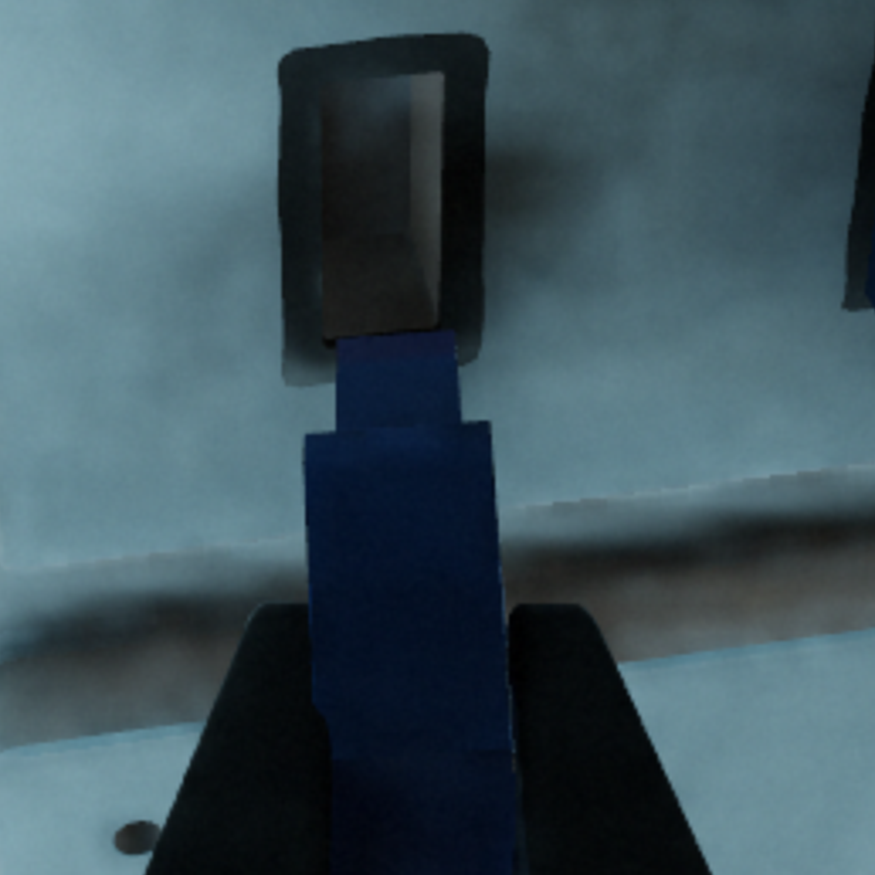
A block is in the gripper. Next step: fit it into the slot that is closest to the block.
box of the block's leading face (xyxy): [336, 329, 476, 589]
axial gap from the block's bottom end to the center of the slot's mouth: 10.2 mm
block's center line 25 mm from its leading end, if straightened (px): (504, 821)
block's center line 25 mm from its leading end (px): (420, 814)
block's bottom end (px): (408, 463)
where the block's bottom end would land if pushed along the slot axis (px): (378, 349)

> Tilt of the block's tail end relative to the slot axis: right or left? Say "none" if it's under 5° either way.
left

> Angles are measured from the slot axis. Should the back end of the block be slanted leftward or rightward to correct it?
It should be slanted rightward.

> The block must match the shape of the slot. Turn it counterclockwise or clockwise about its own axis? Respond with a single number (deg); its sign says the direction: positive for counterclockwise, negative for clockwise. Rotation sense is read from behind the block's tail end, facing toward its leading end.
-4

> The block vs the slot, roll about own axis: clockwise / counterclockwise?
counterclockwise

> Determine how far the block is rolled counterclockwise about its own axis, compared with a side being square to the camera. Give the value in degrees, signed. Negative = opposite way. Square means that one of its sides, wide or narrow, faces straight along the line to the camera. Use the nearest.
3

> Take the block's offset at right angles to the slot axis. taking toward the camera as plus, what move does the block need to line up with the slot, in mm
+9.9 mm

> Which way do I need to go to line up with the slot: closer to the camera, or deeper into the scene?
Closer to the camera.
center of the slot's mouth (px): (383, 214)
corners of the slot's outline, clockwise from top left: (319, 82), (447, 69), (442, 336), (323, 350)

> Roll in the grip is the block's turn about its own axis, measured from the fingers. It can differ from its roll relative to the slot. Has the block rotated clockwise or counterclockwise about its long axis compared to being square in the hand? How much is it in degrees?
counterclockwise, 6°
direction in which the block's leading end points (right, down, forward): [-0.02, -0.45, 0.89]

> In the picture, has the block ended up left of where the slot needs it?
Yes

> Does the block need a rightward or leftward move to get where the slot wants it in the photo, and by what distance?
Rightward, 2.5 mm

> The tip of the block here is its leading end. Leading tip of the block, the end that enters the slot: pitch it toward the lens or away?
Toward the lens
